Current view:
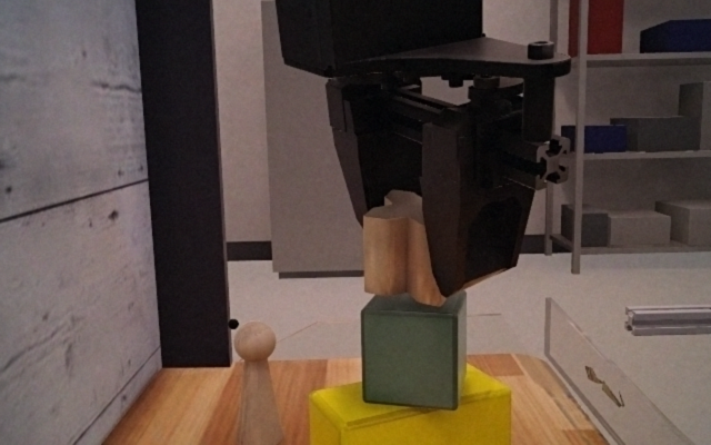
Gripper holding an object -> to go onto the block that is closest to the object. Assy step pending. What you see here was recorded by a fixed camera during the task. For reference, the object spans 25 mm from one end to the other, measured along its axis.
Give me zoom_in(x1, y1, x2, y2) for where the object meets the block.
zoom_in(320, 160, 510, 350)
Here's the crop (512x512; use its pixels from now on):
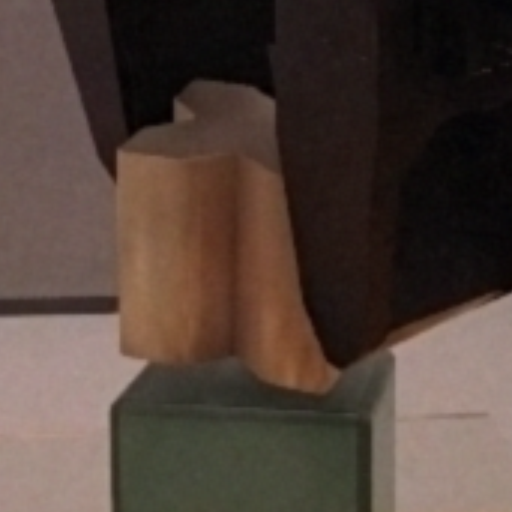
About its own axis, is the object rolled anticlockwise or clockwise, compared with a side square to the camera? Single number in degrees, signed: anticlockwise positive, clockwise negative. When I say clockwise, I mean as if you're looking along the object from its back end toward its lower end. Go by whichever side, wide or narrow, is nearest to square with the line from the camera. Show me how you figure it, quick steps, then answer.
Across its lower end, its midline runs from (156, 309) to (360, 346)
Square to the camera, that would run from (149, 324) to (363, 331)
So it's rolled about 18° clockwise
=> -18
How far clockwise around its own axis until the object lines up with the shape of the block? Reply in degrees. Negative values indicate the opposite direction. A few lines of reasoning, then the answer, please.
Across its lower end, its midline runs from (156, 309) to (360, 346)
Matched to the block, that would run from (151, 316) to (363, 339)
So it's rolled about 9° clockwise
=> -9
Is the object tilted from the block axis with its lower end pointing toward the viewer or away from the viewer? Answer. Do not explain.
away
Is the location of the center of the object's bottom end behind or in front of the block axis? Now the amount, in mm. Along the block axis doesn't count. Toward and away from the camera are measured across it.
0.1 mm in front
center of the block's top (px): (258, 371)
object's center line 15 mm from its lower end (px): (258, 209)
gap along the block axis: 5.3 mm
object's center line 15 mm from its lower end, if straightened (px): (254, 200)
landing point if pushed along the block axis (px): (256, 371)
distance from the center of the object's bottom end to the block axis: 0.3 mm
